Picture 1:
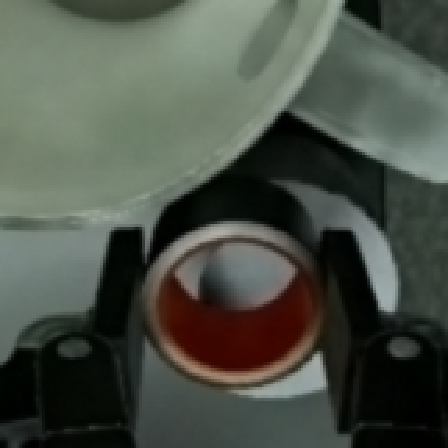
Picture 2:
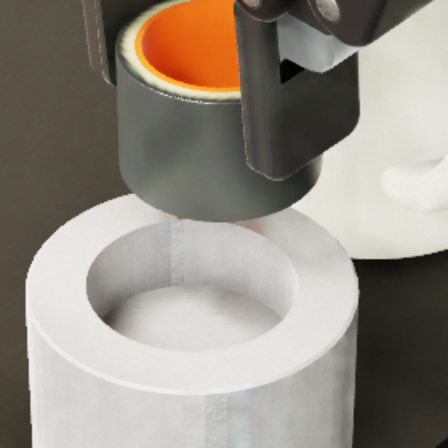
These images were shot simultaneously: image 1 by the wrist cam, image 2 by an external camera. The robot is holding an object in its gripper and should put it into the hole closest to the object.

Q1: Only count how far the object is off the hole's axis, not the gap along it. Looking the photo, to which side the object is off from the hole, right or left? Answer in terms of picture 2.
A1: Right
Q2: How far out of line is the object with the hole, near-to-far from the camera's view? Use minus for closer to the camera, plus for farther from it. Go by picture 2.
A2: +18.9 mm
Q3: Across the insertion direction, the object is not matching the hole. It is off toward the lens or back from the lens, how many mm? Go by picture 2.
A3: Back from the lens, 18.9 mm.
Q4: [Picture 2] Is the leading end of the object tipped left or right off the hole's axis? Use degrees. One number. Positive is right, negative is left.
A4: 0
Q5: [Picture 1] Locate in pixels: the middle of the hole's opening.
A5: (277, 297)
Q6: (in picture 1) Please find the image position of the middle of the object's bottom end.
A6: (235, 253)
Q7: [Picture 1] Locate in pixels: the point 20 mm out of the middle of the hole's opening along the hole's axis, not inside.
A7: (283, 339)
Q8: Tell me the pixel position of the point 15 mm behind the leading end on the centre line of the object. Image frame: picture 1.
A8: (236, 285)
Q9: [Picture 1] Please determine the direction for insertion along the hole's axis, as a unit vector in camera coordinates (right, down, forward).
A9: [-0.08, -0.31, 0.95]
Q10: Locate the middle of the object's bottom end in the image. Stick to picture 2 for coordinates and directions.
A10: (220, 162)
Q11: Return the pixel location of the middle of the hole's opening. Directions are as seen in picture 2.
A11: (191, 283)
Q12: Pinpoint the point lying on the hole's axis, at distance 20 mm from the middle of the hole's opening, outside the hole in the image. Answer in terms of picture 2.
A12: (191, 191)
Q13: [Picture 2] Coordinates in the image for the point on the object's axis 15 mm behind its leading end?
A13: (220, 92)
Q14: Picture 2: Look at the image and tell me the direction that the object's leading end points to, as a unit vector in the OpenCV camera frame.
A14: [0.02, 0.80, 0.60]
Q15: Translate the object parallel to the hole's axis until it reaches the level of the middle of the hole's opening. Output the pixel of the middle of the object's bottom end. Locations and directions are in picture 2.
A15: (220, 218)
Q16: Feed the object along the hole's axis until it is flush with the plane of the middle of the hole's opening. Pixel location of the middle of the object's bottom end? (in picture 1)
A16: (234, 231)
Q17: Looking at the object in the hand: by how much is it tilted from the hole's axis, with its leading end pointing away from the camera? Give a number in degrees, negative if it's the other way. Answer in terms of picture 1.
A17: 0
